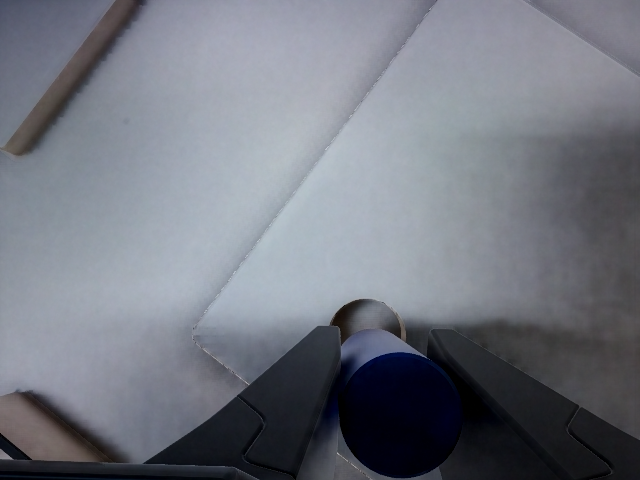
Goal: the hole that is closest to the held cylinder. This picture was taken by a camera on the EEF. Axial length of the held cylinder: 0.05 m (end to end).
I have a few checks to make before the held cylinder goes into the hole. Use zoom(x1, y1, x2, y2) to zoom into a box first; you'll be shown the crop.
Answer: zoom(290, 260, 500, 470)
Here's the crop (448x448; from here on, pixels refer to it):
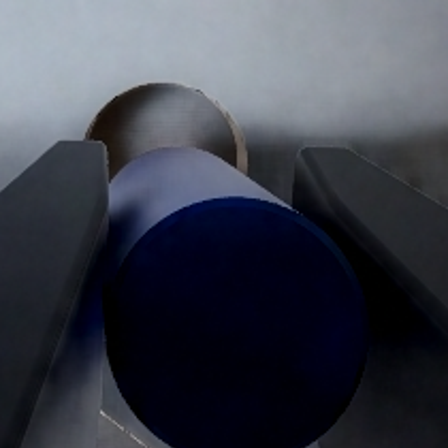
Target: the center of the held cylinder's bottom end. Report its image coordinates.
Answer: [177, 227]
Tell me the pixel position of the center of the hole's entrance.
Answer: [163, 166]
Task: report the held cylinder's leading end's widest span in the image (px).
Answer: 166 px
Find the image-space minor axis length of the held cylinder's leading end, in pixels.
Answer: 162 px
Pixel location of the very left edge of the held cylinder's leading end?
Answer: [96, 227]
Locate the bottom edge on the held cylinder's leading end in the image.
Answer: [178, 311]
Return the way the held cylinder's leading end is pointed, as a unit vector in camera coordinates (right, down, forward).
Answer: [0.02, 0.08, 1.00]
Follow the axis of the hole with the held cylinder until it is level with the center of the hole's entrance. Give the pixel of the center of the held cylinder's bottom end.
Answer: [177, 225]
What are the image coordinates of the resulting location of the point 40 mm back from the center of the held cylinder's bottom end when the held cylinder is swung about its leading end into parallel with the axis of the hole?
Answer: [193, 302]
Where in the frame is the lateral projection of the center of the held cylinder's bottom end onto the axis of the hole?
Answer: [163, 168]
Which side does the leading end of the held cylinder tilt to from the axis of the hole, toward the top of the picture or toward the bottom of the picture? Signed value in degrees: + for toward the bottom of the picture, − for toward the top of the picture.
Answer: 0
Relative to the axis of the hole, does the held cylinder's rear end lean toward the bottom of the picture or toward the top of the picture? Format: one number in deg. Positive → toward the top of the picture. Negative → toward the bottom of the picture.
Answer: 0
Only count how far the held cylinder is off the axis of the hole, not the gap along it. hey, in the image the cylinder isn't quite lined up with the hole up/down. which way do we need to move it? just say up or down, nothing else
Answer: up
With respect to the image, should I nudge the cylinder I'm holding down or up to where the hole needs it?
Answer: up
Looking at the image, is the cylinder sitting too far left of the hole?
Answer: No
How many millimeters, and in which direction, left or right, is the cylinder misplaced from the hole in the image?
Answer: 1.4 mm, right
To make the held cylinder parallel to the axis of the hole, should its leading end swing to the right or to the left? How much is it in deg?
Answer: right, 3°
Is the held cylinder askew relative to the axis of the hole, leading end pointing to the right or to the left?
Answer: left
